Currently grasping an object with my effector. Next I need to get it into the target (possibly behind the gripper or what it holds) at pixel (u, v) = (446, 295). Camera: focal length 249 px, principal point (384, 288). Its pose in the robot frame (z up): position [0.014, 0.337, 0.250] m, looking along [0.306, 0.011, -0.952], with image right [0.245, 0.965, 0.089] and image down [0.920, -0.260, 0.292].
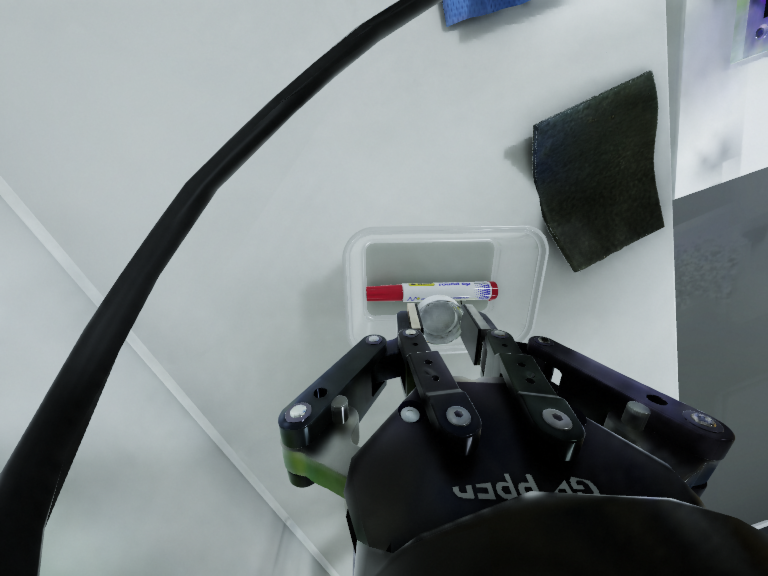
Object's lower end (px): (437, 316)
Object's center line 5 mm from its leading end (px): (438, 319)
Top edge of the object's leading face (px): (439, 294)
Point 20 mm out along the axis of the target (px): (455, 303)
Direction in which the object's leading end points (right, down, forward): [0.03, -0.33, 0.94]
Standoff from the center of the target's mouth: 45 mm
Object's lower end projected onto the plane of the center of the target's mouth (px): (421, 294)

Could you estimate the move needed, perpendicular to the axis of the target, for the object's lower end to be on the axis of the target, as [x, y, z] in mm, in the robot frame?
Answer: [6.6, 20.7, 0.0]

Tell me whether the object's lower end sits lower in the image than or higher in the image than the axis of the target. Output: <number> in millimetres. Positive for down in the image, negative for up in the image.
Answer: -1

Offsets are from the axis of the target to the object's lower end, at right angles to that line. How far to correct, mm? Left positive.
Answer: -22 mm

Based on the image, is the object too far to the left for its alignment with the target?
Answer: Yes

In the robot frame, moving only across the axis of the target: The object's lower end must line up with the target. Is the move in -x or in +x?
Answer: +x

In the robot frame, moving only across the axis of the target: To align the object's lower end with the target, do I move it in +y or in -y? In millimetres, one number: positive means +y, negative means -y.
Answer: 21

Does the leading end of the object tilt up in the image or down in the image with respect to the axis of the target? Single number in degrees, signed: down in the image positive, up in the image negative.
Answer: -2

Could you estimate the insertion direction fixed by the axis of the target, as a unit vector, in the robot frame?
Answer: [0.00, 0.00, -1.00]
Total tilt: 7°
